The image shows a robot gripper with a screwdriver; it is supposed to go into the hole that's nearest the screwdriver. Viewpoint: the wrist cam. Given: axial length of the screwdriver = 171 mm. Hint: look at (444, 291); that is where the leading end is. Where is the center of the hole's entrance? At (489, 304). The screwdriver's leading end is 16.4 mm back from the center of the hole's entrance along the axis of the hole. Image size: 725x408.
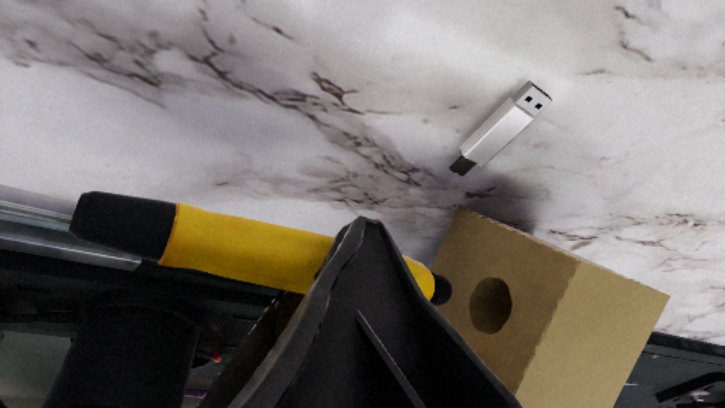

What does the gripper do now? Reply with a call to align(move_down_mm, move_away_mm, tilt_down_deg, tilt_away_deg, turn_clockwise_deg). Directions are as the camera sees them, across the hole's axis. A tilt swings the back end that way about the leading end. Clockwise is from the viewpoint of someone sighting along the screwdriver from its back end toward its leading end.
align(0.1, -7.7, -3, 10, 0)
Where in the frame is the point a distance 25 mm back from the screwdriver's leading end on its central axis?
(397, 281)
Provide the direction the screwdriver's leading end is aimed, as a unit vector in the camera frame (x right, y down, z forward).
[0.80, 0.27, 0.54]
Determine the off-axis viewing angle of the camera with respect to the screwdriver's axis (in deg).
42.7
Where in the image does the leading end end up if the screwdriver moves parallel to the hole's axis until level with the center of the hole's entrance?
(475, 300)
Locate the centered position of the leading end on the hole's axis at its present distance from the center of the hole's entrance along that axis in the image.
(457, 295)
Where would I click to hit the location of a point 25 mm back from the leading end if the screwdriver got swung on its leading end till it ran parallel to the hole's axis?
(392, 276)
